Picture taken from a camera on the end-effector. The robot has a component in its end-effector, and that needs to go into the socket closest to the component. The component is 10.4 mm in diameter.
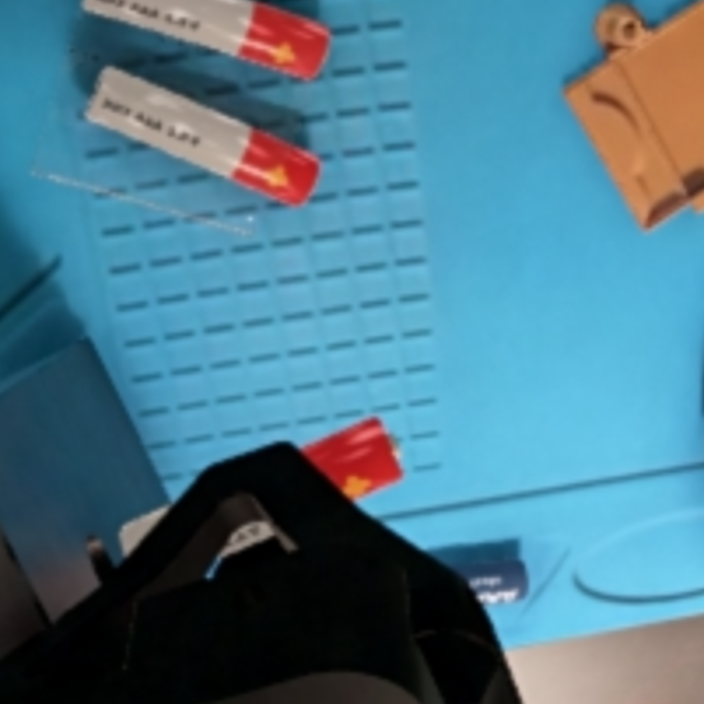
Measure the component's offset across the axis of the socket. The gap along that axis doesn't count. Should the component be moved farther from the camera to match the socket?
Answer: No

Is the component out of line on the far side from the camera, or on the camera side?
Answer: On the far side from the camera, 6.9 mm.
